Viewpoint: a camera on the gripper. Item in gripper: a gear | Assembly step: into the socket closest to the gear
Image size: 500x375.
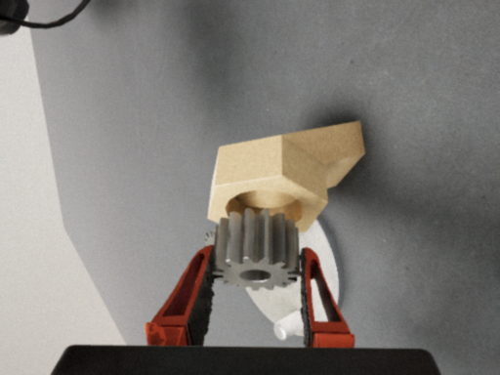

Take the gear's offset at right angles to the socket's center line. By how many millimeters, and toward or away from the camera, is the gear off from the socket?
4 mm toward the camera.
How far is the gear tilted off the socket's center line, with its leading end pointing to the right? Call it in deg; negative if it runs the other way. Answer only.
-0.4
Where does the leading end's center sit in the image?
[256, 229]
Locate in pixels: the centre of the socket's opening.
[264, 211]
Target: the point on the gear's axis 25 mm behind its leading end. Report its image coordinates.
[255, 275]
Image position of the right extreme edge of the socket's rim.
[304, 212]
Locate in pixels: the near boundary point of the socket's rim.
[265, 189]
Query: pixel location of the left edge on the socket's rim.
[225, 210]
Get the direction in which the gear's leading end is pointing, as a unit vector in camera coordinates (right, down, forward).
[0.04, -0.82, 0.57]
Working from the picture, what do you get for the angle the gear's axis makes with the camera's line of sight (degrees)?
61.7°
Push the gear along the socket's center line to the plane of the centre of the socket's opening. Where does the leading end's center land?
[257, 207]
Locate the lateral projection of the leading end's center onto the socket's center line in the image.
[264, 233]
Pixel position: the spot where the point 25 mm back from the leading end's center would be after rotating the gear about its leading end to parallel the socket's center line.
[255, 275]
